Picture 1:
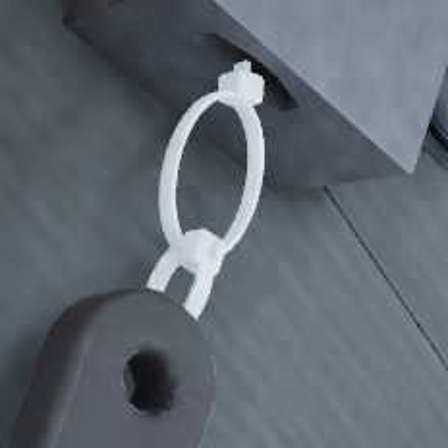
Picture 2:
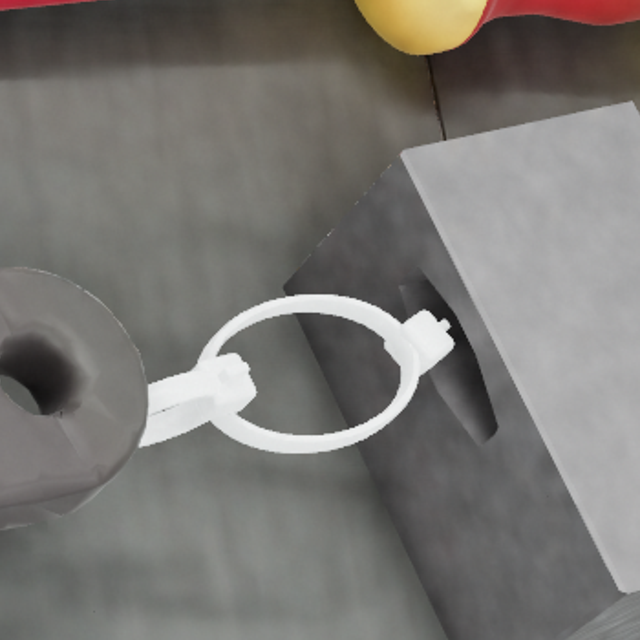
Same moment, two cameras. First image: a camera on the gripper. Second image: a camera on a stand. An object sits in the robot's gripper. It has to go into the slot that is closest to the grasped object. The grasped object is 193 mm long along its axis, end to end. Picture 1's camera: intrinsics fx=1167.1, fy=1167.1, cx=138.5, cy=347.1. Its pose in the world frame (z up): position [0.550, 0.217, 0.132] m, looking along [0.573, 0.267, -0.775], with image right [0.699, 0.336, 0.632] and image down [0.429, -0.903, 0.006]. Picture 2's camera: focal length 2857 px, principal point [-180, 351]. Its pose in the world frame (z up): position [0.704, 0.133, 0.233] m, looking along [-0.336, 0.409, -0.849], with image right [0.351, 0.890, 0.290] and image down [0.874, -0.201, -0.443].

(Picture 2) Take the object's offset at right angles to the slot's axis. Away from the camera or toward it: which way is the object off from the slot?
toward

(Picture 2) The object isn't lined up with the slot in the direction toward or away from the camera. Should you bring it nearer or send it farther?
Farther

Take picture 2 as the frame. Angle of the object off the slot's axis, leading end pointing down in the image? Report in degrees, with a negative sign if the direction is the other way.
0.4

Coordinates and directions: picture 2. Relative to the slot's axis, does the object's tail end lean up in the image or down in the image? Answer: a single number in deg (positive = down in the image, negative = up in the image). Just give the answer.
-0.4

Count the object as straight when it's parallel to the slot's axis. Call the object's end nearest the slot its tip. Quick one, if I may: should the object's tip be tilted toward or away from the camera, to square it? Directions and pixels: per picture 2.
Toward

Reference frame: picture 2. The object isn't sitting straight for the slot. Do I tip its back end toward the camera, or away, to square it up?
Away
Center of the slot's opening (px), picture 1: [247, 73]
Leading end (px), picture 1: [248, 67]
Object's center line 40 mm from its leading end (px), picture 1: [157, 340]
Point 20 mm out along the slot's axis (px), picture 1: [199, 203]
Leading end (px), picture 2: [448, 338]
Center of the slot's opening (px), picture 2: [447, 355]
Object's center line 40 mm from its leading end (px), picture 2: [96, 422]
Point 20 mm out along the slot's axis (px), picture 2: [273, 399]
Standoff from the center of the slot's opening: 0.1 mm
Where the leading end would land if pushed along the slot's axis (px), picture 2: [449, 338]
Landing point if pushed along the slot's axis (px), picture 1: [248, 66]
